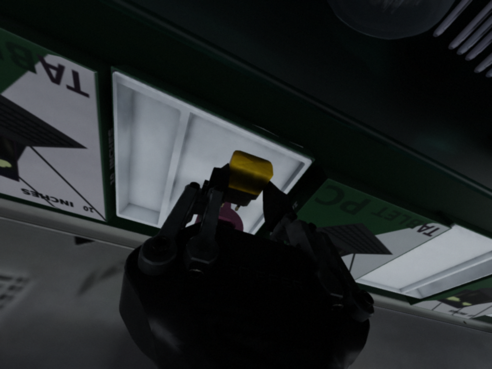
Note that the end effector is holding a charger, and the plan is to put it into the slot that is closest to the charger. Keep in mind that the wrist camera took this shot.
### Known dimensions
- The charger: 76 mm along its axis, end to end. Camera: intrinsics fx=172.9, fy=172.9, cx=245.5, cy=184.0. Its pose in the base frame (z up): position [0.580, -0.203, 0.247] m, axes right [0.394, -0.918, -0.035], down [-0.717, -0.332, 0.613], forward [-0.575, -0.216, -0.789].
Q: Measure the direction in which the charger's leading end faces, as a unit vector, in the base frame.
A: [-0.99, -0.02, -0.15]
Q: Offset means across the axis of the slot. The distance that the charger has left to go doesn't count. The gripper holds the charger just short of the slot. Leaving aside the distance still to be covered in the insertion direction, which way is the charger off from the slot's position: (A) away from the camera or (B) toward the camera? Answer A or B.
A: B
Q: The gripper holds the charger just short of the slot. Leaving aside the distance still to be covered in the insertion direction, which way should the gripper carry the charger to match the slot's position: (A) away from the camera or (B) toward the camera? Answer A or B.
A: A
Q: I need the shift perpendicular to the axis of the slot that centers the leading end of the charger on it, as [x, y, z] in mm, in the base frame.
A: [0.0, -0.8, -2.8]
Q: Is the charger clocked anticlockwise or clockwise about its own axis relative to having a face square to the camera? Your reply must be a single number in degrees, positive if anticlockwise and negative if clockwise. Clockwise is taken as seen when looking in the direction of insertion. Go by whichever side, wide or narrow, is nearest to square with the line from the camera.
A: 17
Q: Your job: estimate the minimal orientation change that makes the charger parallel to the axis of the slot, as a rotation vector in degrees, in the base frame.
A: [0, 9, -1]
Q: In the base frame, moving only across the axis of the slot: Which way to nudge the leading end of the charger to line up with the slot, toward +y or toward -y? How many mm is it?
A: -y, 0.8 mm
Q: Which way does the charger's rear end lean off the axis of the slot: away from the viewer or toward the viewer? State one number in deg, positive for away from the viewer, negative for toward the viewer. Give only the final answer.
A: -9
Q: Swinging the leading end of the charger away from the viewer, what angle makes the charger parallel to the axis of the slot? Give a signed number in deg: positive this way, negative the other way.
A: -9
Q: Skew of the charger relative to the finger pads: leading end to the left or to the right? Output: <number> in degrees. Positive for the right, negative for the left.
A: 1
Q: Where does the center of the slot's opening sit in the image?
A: (221, 222)
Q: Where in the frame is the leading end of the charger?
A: (228, 208)
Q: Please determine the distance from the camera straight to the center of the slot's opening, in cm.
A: 22.9 cm
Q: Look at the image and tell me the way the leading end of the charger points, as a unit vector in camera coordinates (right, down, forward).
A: [-0.36, 0.62, 0.69]
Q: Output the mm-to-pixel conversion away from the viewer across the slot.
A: 0.6
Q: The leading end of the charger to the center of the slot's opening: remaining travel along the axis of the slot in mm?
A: 30.5 mm
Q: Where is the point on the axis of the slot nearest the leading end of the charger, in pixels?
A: (229, 206)
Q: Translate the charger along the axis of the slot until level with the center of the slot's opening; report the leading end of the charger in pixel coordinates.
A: (220, 223)
